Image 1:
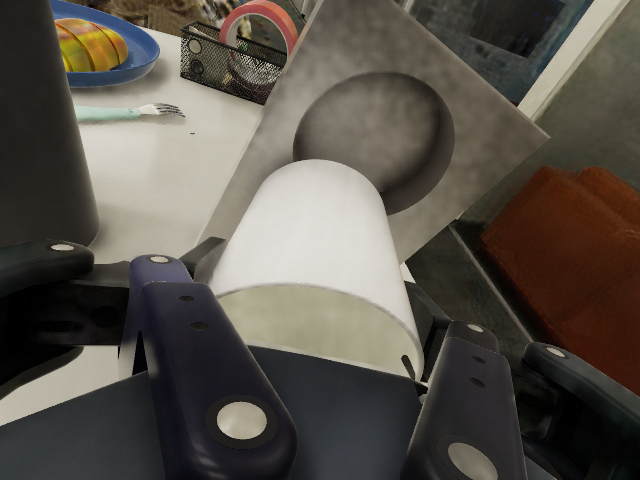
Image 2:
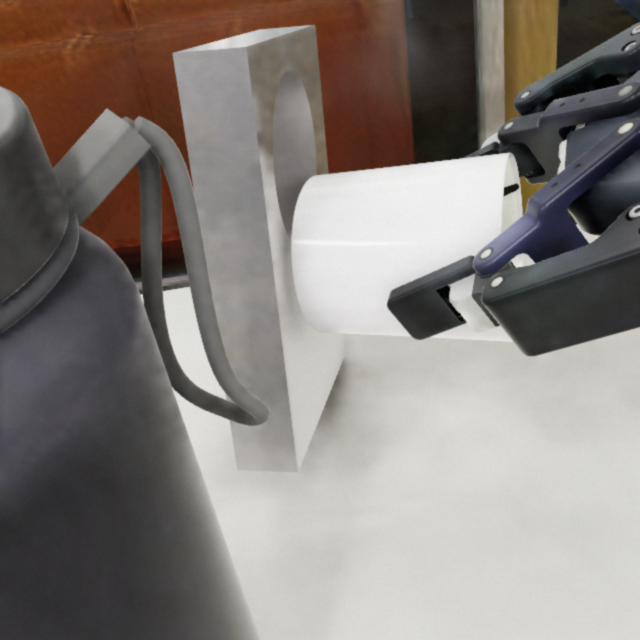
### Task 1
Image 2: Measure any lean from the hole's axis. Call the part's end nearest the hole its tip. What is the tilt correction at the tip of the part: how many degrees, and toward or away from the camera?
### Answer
7° toward the camera
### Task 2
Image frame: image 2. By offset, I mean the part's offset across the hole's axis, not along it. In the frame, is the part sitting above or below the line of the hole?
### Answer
Below
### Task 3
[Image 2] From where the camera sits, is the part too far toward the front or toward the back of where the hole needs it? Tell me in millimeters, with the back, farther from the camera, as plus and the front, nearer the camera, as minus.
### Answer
+6.9 mm
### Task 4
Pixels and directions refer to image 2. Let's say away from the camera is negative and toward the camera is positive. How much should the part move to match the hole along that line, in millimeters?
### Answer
+6.9 mm
